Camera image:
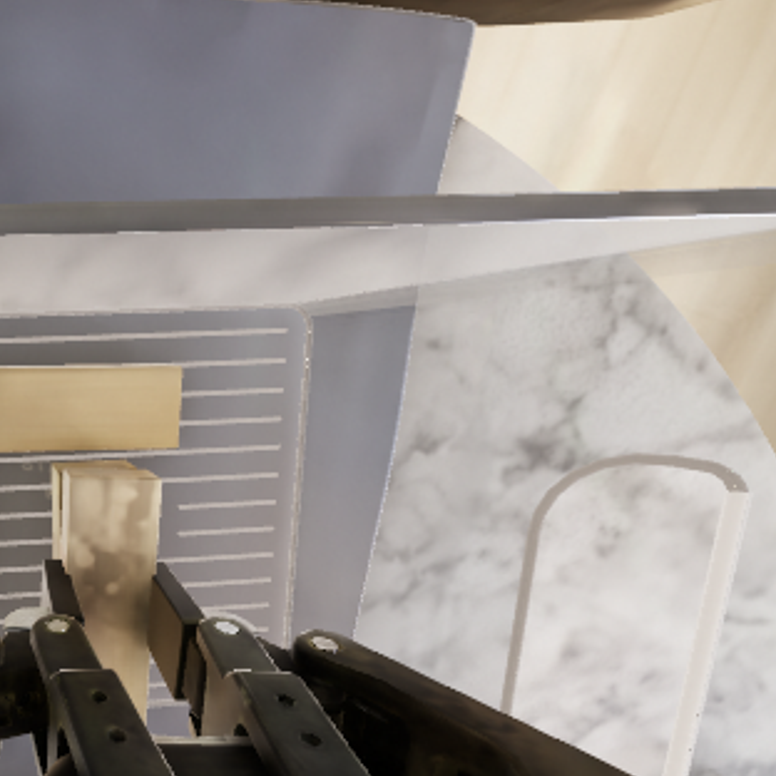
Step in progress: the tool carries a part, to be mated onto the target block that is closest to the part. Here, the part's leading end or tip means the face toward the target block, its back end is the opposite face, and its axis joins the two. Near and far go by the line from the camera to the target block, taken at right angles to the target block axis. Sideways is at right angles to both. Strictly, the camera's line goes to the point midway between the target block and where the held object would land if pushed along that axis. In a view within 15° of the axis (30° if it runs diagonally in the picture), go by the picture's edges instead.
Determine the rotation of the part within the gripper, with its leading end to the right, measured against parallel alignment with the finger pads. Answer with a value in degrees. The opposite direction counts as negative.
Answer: 0
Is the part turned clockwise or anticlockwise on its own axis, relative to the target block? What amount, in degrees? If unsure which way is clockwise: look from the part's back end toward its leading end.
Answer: clockwise, 4°
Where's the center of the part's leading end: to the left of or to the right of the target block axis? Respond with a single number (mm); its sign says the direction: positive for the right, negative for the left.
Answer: 0
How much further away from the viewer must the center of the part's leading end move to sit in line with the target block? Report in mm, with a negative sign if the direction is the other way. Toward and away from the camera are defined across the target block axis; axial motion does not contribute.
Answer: 2
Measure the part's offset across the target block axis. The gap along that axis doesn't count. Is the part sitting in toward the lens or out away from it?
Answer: in
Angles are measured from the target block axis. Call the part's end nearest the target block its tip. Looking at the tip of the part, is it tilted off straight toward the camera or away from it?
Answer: Away
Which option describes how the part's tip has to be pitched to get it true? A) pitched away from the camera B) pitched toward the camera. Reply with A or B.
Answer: B
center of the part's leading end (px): (99, 588)
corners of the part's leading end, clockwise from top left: (63, 467), (147, 469), (133, 702), (53, 701)
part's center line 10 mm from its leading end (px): (106, 602)
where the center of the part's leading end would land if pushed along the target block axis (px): (94, 579)
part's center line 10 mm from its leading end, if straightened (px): (107, 603)
